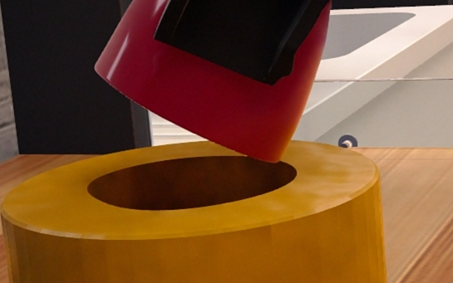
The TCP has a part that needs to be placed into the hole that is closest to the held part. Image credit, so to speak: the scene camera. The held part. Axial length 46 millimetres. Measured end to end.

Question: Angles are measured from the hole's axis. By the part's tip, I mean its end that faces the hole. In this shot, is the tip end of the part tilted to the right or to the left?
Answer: It's tilted to the left.
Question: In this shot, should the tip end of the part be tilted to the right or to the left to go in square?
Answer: It should be tilted to the right.
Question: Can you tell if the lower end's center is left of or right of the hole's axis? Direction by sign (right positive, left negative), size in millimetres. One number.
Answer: 0.3
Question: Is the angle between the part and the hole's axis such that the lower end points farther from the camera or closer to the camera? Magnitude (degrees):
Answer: Closer, 3 degrees
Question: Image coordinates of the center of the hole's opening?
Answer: (189, 180)
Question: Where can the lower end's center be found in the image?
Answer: (184, 114)
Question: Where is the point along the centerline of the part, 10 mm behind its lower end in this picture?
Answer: (206, 70)
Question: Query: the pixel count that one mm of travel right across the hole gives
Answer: 4.9
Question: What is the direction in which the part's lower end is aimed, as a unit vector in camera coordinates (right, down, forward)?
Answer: [-0.45, 0.89, 0.11]
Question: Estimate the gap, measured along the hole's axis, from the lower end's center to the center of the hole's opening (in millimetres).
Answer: 13.7 mm
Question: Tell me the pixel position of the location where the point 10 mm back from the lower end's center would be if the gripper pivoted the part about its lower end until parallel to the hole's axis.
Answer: (179, 65)
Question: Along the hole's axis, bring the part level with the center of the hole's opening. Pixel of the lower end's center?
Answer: (191, 180)
